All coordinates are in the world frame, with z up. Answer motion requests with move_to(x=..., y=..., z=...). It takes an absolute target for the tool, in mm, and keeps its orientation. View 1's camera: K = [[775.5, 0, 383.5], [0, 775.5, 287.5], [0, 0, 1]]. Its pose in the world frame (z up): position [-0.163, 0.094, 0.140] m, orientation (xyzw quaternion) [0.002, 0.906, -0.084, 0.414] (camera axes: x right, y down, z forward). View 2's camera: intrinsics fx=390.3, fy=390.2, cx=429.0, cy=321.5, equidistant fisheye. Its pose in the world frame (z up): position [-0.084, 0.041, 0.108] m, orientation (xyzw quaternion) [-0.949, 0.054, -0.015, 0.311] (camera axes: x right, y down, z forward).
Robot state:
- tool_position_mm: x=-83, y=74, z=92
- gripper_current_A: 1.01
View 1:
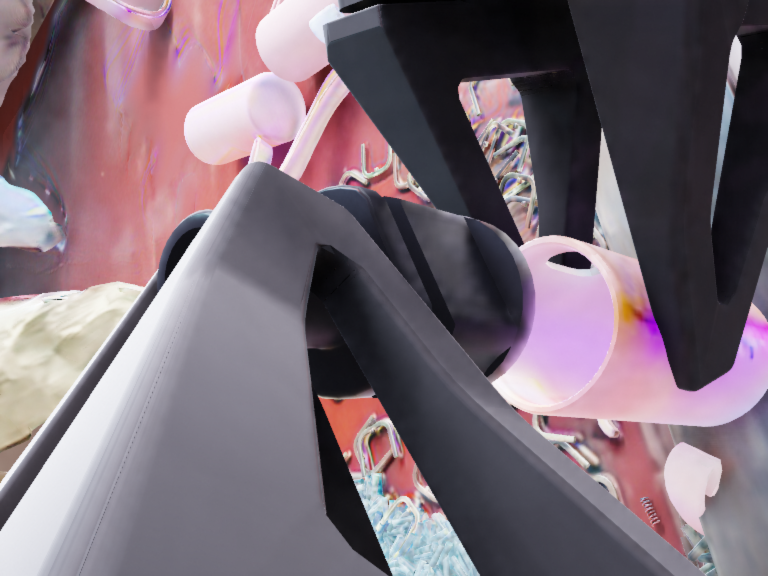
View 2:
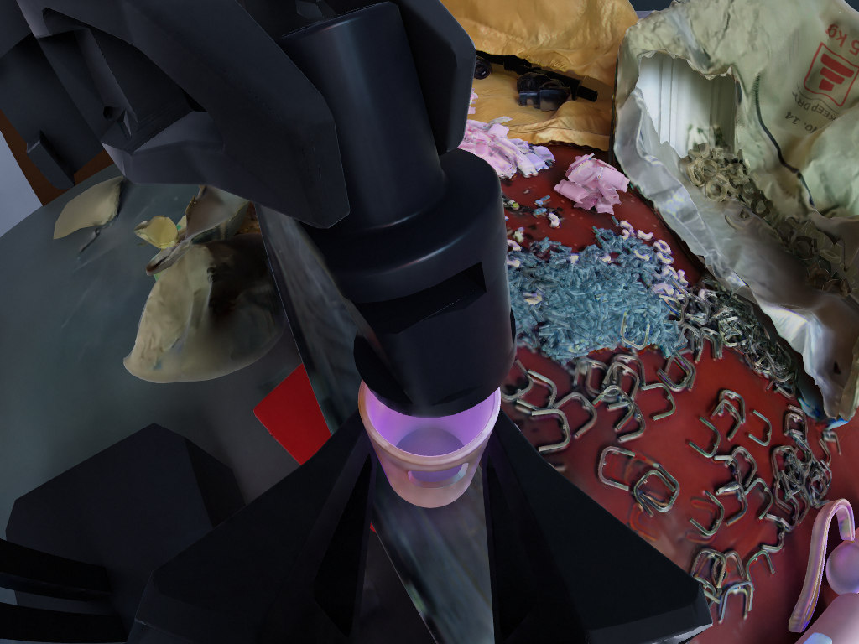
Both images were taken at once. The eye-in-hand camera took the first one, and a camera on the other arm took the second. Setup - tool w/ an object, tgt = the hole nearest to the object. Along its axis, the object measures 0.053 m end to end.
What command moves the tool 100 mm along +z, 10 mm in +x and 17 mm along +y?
move_to(x=-73, y=91, z=192)
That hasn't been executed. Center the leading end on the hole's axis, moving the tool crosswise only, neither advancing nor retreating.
move_to(x=-84, y=75, z=92)
